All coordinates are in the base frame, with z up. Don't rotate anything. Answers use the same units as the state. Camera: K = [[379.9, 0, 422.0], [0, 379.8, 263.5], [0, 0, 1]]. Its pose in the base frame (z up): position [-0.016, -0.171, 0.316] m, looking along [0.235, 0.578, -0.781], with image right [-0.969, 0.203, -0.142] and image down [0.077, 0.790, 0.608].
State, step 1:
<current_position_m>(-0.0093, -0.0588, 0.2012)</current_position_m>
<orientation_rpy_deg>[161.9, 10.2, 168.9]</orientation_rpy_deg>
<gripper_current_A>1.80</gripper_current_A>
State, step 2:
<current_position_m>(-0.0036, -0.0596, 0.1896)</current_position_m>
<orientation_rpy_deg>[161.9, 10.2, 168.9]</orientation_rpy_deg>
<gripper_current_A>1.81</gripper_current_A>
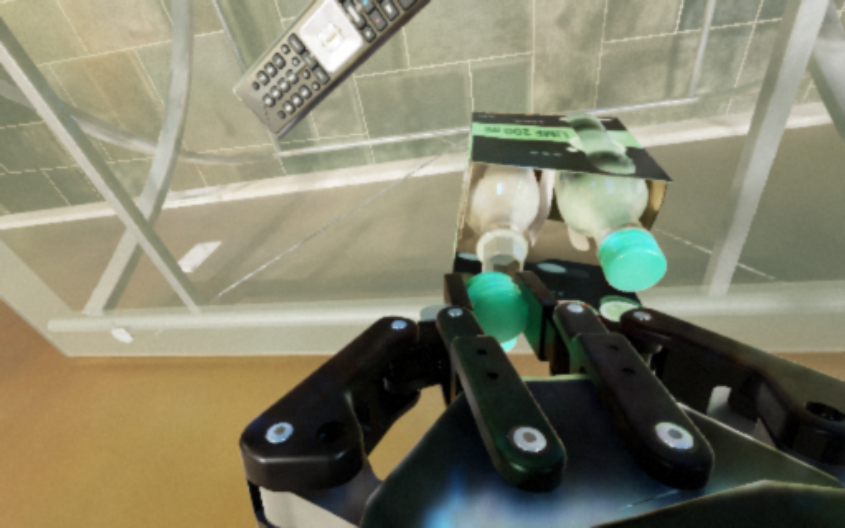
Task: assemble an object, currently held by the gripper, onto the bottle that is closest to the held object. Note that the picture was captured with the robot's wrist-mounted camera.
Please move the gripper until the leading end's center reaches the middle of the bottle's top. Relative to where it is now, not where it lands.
(-0.0057, 0.0061, -0.0281)
